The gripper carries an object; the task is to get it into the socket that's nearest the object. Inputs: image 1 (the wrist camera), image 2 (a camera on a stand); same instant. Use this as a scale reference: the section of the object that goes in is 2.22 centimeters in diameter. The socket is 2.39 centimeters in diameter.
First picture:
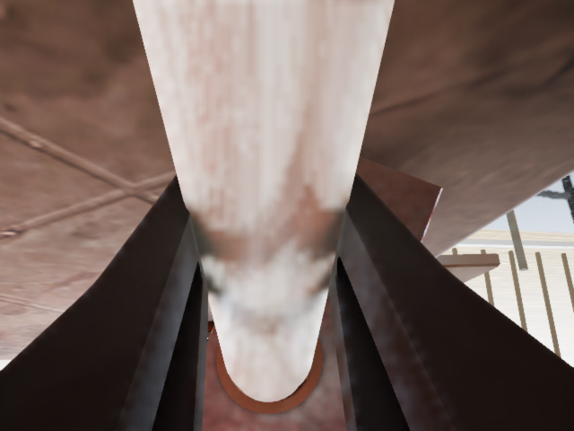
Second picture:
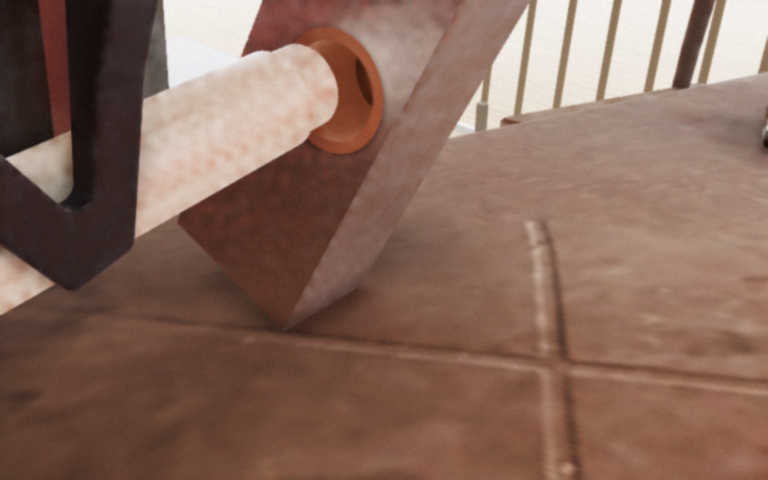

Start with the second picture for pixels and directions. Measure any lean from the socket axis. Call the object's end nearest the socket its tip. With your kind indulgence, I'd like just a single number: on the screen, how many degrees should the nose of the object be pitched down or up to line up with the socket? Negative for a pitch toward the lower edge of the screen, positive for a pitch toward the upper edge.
-8°
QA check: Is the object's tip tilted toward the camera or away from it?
The tip is tilted 7° toward the camera.
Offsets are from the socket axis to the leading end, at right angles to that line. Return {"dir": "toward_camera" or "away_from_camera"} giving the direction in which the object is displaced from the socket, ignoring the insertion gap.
{"dir": "toward_camera"}
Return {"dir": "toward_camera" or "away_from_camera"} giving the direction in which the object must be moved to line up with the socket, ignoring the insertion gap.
{"dir": "away_from_camera"}
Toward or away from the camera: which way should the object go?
Away from the camera
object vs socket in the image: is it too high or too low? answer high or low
high
